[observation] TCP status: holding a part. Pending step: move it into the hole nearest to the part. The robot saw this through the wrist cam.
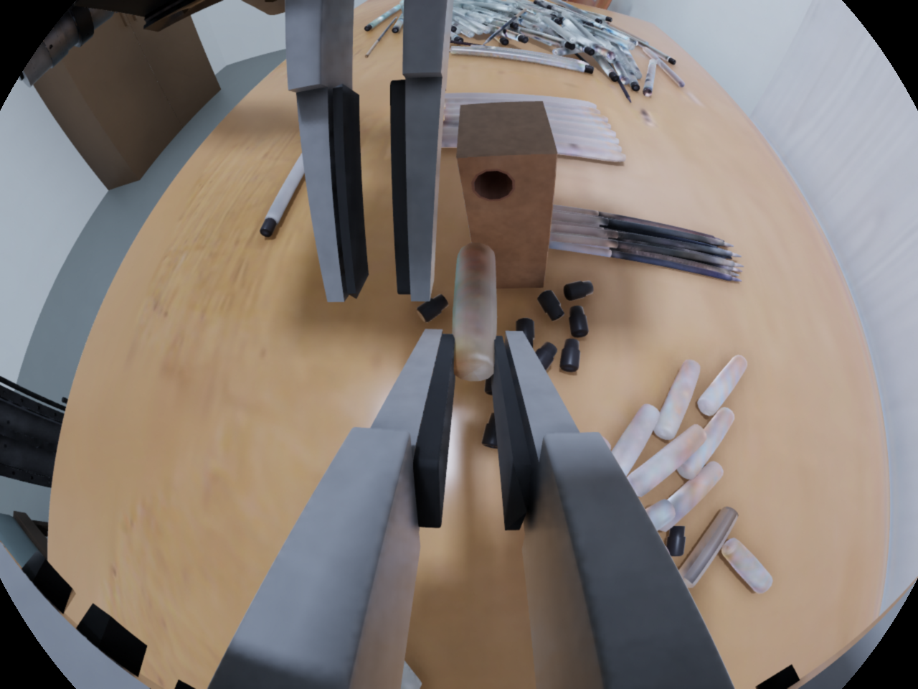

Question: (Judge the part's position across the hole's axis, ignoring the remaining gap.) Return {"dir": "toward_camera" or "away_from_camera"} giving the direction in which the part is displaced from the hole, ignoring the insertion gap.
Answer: {"dir": "away_from_camera"}

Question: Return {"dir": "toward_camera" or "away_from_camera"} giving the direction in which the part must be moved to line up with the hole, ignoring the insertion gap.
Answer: {"dir": "toward_camera"}

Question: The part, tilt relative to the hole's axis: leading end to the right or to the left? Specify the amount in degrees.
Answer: 0.1° left

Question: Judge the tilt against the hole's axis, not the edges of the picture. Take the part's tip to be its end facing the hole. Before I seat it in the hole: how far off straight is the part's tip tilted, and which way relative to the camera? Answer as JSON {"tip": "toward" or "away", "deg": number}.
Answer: {"tip": "away", "deg": 12.0}

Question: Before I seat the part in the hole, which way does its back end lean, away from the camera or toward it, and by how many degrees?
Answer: Toward the camera, by 12.0 degrees.
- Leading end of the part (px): (476, 254)
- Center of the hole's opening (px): (493, 185)
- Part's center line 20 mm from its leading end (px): (475, 307)
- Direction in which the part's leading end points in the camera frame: [0.05, -0.81, 0.58]
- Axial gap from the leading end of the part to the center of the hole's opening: 25.7 mm
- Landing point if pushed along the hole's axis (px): (477, 193)
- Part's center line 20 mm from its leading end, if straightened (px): (475, 317)
